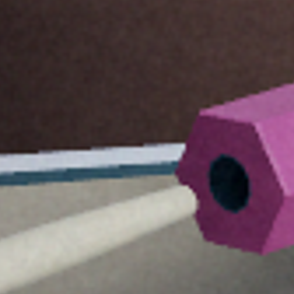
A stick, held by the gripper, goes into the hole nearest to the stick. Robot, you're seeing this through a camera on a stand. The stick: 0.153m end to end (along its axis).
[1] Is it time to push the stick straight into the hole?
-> Yes. It's lined up and straight, so push it straight in.
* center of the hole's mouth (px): x=229, y=183
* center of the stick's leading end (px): x=188, y=199
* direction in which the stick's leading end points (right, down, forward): [0.65, -0.24, 0.72]
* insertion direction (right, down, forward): [0.64, -0.22, 0.73]
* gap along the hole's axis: 6 mm
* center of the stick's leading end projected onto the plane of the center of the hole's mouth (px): x=227, y=186
